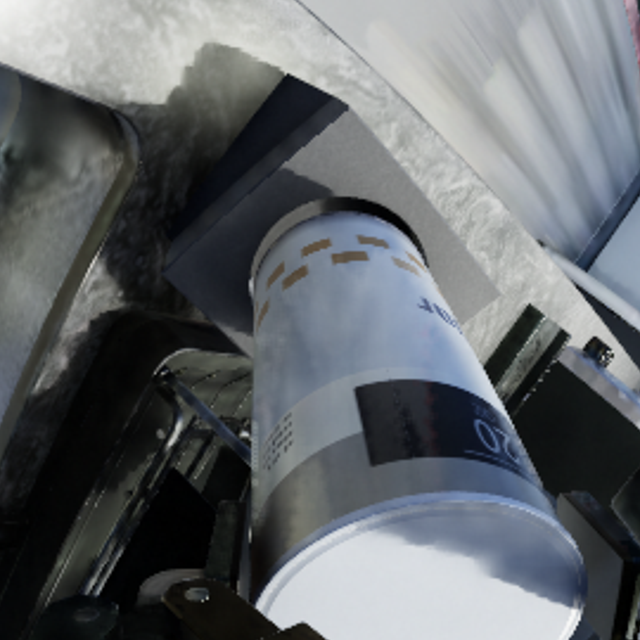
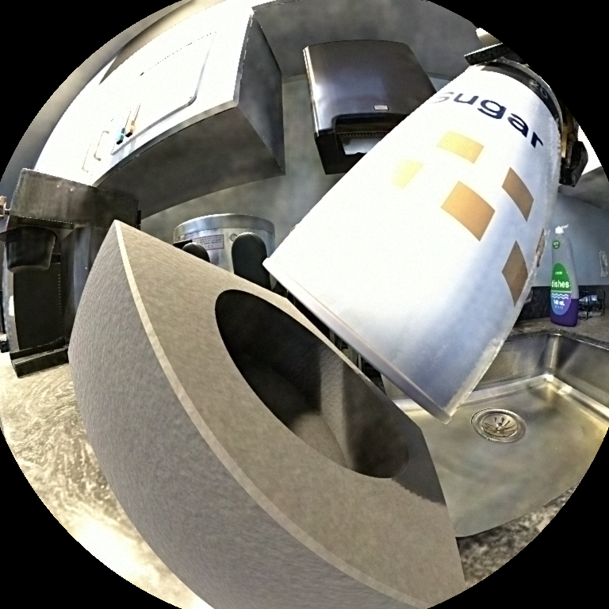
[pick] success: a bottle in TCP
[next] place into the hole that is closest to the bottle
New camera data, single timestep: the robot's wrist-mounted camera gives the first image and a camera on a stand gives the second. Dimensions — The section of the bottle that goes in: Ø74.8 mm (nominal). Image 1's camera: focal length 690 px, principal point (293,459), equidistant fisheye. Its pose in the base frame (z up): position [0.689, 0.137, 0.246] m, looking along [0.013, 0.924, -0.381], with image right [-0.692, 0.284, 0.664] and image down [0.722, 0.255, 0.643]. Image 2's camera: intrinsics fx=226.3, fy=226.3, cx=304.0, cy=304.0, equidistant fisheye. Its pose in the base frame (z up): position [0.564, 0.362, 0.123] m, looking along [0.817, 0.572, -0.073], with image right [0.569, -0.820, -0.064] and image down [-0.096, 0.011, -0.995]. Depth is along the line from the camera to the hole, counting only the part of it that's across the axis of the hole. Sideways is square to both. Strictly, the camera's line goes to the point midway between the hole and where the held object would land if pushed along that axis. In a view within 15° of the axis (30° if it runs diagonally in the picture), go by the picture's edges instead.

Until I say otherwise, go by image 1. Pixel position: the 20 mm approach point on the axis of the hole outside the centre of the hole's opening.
(346,300)
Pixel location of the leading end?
(341,295)
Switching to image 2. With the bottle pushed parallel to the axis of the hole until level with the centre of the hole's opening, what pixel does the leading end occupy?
(326,372)
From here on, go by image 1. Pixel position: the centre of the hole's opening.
(340,284)
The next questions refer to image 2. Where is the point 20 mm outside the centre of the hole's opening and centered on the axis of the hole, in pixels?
(366,325)
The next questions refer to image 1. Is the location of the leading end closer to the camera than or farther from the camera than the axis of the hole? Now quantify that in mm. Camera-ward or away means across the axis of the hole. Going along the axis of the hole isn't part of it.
closer, 0.5 mm
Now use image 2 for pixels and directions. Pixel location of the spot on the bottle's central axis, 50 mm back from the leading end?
(441,230)
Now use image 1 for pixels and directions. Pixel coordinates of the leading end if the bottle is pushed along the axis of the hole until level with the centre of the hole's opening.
(337,284)
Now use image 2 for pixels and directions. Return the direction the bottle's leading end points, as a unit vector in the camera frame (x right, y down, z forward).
[-0.65, 0.76, 0.06]
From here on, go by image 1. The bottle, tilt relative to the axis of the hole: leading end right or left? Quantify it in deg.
right, 2 degrees
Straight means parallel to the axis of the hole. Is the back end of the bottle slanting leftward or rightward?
It slants leftward.
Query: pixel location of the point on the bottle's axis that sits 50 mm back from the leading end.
(355,350)
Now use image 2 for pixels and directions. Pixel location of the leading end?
(356,341)
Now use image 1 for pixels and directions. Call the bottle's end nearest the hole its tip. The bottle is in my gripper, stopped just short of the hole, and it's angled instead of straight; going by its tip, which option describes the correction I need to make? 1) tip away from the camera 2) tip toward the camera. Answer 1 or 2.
1
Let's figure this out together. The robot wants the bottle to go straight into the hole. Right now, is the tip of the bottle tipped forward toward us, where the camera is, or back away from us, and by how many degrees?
Forward toward us, 3 degrees.
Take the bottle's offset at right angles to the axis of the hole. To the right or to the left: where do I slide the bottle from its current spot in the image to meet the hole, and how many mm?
To the right, 1.2 mm
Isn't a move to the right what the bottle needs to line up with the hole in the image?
Yes
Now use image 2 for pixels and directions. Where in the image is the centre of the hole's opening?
(323,370)
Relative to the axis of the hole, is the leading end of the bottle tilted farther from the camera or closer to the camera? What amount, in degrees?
closer, 3 degrees
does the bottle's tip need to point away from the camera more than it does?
yes
